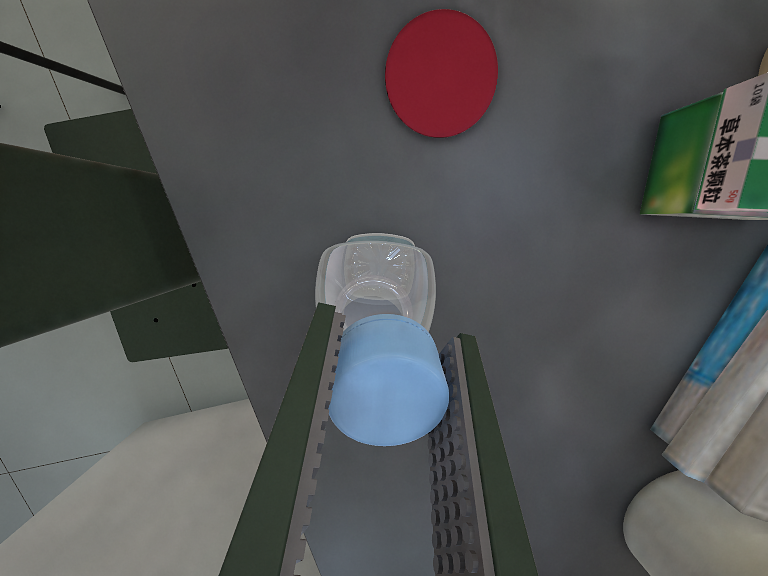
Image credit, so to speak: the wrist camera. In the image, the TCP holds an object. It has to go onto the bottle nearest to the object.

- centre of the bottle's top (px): [373, 314]
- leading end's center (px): [384, 358]
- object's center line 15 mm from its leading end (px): [387, 395]
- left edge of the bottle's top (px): [333, 312]
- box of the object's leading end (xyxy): [332, 313, 436, 397]
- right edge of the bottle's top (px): [412, 317]
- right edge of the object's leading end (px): [435, 359]
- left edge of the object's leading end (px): [332, 356]
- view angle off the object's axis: 38 deg
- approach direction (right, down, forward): [0.01, -0.22, 0.98]
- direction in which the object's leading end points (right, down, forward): [-0.05, -0.43, 0.90]
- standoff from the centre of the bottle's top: 38 mm
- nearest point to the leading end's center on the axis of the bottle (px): [367, 352]
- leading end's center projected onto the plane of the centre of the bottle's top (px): [385, 318]
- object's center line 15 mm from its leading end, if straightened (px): [384, 383]
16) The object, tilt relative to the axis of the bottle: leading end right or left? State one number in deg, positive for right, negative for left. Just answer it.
-4
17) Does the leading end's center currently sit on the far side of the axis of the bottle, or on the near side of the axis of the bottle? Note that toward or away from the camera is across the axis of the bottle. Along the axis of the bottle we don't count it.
far side
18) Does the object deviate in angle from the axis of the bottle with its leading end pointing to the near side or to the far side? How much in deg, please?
near side, 13 deg
